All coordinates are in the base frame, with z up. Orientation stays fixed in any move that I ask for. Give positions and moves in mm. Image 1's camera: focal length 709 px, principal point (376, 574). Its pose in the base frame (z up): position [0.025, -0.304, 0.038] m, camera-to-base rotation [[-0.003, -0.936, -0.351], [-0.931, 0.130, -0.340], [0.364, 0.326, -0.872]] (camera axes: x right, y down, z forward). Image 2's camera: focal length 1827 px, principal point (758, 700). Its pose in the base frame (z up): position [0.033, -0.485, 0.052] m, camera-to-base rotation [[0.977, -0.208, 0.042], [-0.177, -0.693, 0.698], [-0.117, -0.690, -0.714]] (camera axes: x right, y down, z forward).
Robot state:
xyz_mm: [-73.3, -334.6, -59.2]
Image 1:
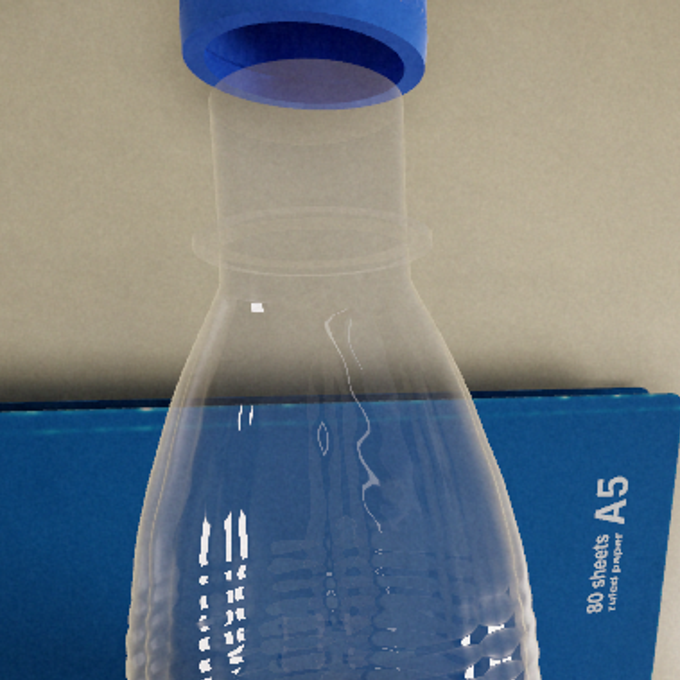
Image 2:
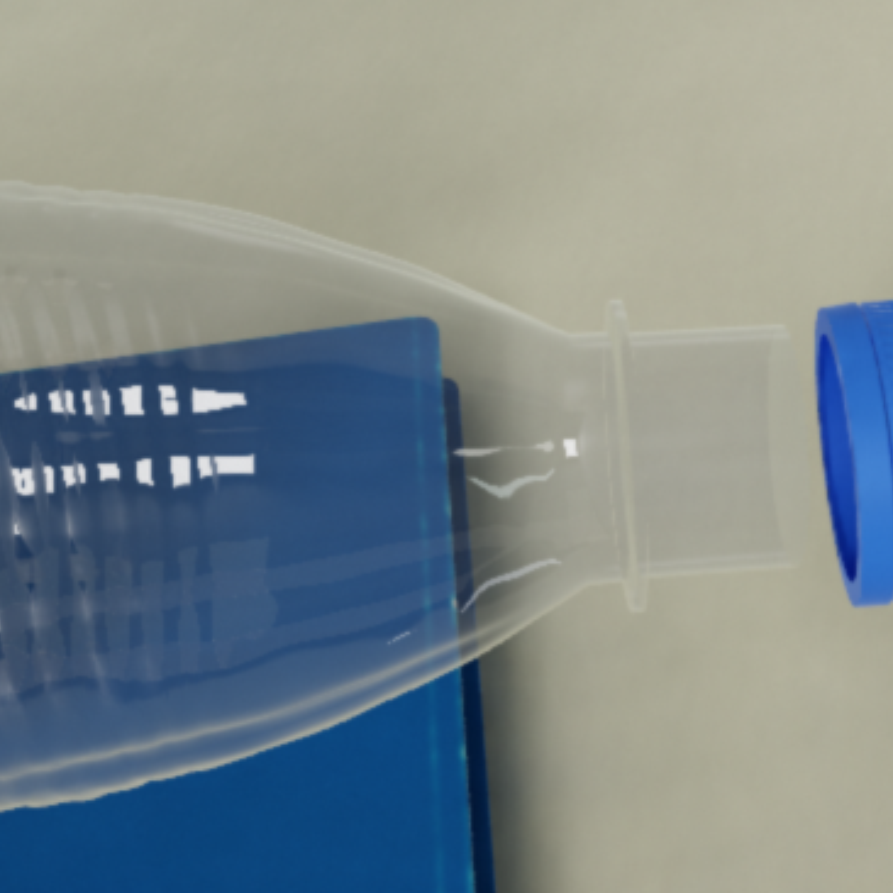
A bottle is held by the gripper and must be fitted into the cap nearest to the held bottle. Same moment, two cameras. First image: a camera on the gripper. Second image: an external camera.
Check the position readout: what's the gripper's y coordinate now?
-334.6
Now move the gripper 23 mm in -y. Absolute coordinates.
[-73.3, -357.6, -59.2]
